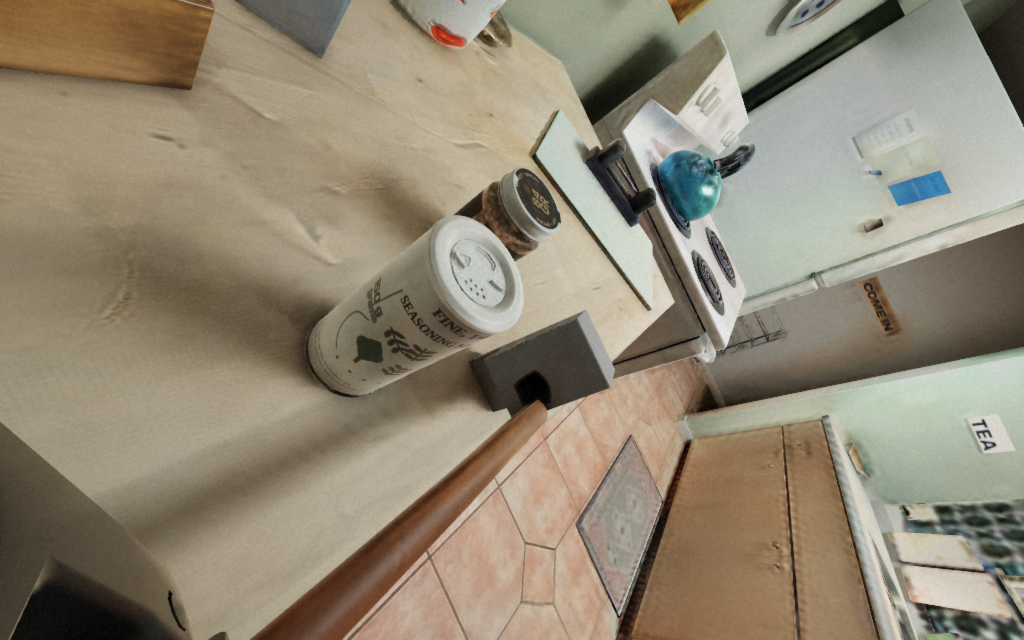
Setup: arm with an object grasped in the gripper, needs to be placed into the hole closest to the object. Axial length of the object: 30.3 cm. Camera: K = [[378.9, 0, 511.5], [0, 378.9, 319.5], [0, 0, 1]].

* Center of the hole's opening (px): (533, 390)
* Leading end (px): (536, 410)
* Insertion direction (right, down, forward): [0.32, -0.16, 0.93]
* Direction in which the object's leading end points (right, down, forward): [0.49, -0.21, 0.84]
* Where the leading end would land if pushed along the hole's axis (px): (538, 409)
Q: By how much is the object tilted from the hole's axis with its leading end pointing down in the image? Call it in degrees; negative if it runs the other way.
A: -4
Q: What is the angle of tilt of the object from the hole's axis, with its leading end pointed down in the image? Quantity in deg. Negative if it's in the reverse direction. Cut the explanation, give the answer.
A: -4
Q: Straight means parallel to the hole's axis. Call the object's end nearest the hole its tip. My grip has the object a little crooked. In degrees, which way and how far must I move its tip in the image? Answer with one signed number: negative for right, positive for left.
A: 11°
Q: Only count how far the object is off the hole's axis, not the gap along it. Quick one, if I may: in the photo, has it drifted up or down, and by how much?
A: Down, 11 mm
